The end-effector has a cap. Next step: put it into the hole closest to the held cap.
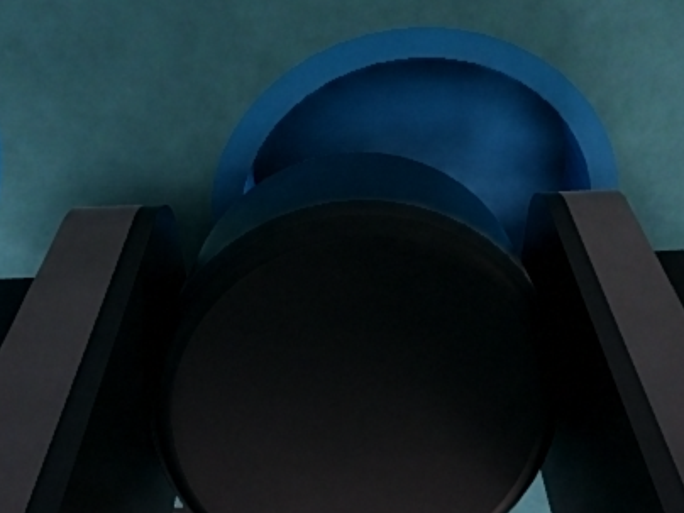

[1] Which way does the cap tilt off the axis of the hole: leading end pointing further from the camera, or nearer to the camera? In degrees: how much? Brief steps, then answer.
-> If it were straight, the cap would be seen about 39° from end-on
It's seen about 25° from end-on
Its tail end leans 39 - 25 = 14° nearer to the camera, so its leading end points further from the camera
Answer: Further, 14°
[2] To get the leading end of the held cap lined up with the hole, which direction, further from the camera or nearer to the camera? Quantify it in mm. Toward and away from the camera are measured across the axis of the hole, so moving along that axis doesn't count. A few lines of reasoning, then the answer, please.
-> Leading end at [359, 313], hole at [420, 221]
Gap along the axis ≈ 5.8 mm
Pushed straight in, it lands at [358, 275]
Its miss has a component of 47.1 px further from the camera
Scale that way ≈ 8.53 px/mm
Offset = 47.1 / 8.53 = 5.5 mm
Answer: Nearer, 5.5 mm
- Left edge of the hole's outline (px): [243, 239]
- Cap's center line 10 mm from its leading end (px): [360, 367]
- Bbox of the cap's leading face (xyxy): [187, 151, 522, 463]
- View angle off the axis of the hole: 33°
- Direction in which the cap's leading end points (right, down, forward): [-0.11, -0.19, 0.97]
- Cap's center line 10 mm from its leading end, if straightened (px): [361, 393]
